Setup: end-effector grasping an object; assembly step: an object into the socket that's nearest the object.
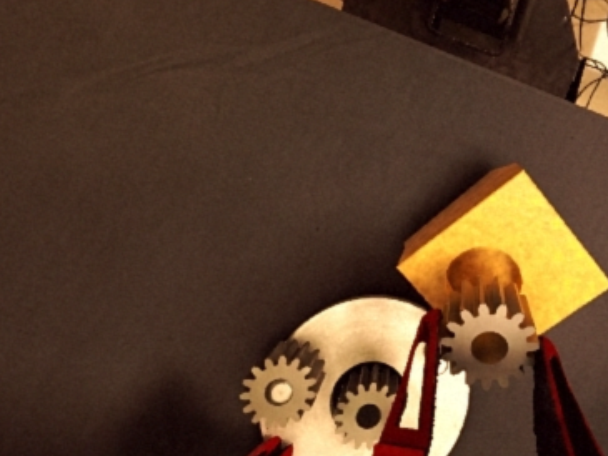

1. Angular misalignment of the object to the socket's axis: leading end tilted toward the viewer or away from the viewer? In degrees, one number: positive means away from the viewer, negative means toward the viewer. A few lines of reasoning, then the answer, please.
If it were straight, the object would be seen about 32° from end-on
It's seen about 33° from end-on
Its back end leans 33 - 32 = 1° away from the viewer, so its leading end points toward the viewer
Answer: -1
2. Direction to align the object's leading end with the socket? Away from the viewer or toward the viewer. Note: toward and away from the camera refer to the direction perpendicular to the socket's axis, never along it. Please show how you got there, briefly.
Leading end at (486, 313), socket at (483, 282)
Gap along the axis ≈ 26.0 mm
Pushed straight in, it lands at (484, 287)
Its miss has a component of 4.2 px away from the viewer
Scale that way ≈ 1.63 px/mm
Offset = 4.2 / 1.63 = 2.6 mm
Answer: Toward
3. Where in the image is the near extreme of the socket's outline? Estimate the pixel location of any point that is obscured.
(480, 246)
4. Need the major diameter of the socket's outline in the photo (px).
78 px
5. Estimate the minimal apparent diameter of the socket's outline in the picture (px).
71 px
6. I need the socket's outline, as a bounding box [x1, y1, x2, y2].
[444, 246, 522, 318]
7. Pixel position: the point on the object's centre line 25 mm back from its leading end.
(489, 347)
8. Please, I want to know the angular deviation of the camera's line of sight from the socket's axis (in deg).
28°
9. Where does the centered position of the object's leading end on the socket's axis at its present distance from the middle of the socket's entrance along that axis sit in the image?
(485, 308)
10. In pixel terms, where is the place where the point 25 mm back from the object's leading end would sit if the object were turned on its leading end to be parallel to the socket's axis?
(489, 347)
